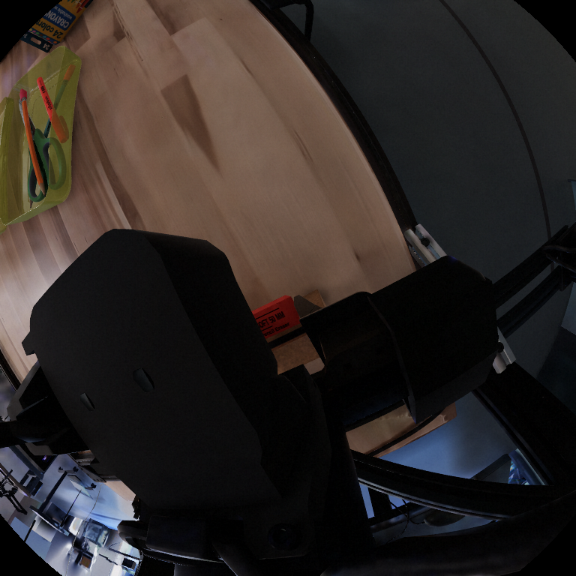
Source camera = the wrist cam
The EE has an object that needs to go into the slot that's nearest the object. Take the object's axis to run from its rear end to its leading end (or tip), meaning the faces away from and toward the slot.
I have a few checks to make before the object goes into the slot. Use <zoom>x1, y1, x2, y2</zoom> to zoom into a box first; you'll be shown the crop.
<zoom>230, 250, 340, 360</zoom>
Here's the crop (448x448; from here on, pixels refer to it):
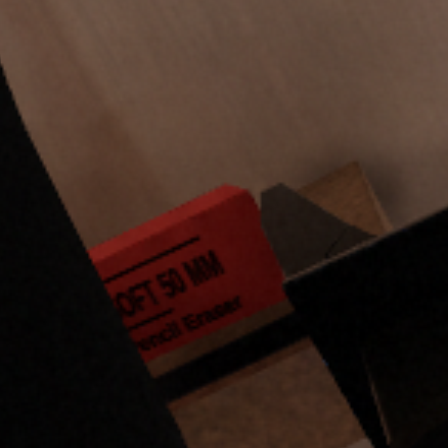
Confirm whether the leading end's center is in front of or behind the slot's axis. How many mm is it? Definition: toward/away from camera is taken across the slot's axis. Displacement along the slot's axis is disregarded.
in front, 0.1 mm
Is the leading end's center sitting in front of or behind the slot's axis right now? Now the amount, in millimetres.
in front, 0.1 mm
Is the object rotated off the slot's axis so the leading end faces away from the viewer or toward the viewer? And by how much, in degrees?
away, 5.2°
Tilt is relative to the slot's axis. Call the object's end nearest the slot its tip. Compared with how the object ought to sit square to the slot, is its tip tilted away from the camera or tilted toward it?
Away from the camera
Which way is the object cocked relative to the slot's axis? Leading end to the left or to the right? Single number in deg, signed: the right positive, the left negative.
-0.2
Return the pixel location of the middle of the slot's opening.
x=203, y=370
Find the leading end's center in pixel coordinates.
x=183, y=335
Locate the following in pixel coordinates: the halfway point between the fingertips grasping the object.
x=156, y=277
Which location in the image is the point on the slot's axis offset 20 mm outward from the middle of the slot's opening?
x=144, y=275
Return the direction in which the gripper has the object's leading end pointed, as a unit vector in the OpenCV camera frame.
[0.45, 0.83, 0.33]
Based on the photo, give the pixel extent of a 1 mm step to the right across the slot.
5.9
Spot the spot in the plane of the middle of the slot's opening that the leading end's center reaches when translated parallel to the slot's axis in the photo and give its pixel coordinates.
x=205, y=369
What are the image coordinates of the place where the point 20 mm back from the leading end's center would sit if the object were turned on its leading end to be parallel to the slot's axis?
x=122, y=237
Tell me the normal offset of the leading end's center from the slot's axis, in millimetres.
0.3 mm
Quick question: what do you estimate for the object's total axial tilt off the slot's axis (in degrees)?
5.3°
